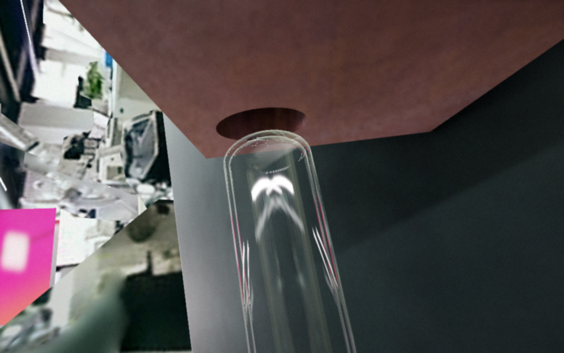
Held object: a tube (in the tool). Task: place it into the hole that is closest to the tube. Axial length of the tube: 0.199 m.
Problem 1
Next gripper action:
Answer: Tilt the tube's back end 3 degrees to the left and 4 degrees further from the camera, pivoting on its leading end. Shift the tube 2.3 mm nearer to the camera. Then push it straight in.
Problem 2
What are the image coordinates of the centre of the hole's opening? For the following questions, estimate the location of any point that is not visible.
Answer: [262, 126]
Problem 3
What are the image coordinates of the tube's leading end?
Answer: [263, 136]
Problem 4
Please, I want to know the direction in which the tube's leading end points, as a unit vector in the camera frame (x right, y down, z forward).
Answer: [-0.18, -0.94, 0.28]
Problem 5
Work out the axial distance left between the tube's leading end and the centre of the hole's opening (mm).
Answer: 1.6
